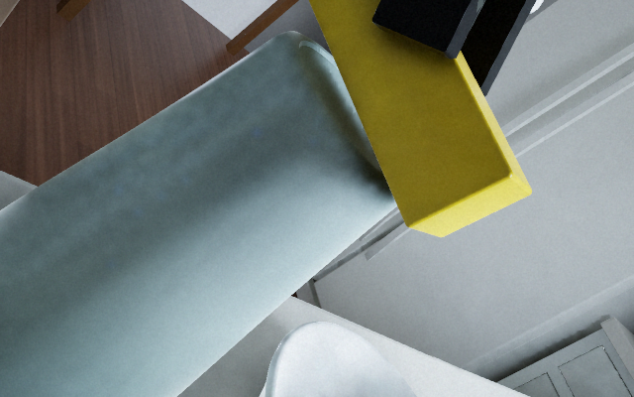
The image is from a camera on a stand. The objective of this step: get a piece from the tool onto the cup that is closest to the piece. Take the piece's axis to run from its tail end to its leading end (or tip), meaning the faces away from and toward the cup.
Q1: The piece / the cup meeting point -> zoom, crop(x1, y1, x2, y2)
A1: crop(230, 0, 590, 360)
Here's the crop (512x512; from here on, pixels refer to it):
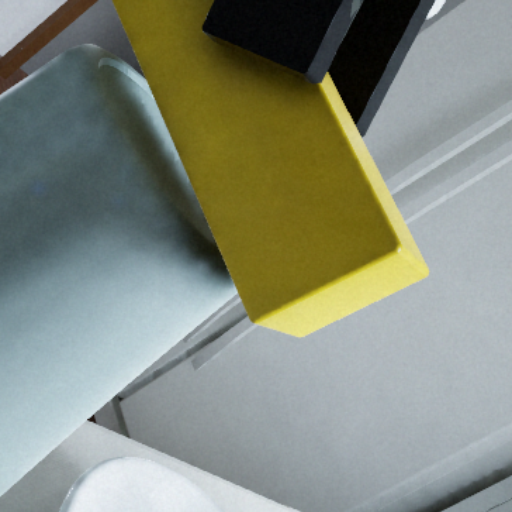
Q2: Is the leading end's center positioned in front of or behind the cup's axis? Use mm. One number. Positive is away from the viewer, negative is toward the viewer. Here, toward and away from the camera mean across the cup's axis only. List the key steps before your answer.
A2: Leading end at (190, 138), cup at (172, 158)
Gap along the axis ≈ 6.8 mm
Pushed straight on, it lands at (162, 159)
Its miss has a component of 8.5 px toward the viewer
Scale that way ≈ 1.23 px/mm
Offset = 8.5 / 1.23 = 6.9 mm
=> -6.9
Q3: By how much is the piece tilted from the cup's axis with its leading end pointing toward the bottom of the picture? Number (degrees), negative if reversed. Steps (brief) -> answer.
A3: Leading end at (190, 138)
20 mm back along its center line: (283, 83)
If it were straight, that would be at (277, 73)
The difference has a component of 11.3 px toward the bottom of the picture
At about 5.53 px/mm, that's 11.3 / 5.53 = 2.0 mm
Its tail end leans asin(2.0 / 20) = 6° that way, so its leading end points toward the top of the picture
=> -6
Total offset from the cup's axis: 7.0 mm
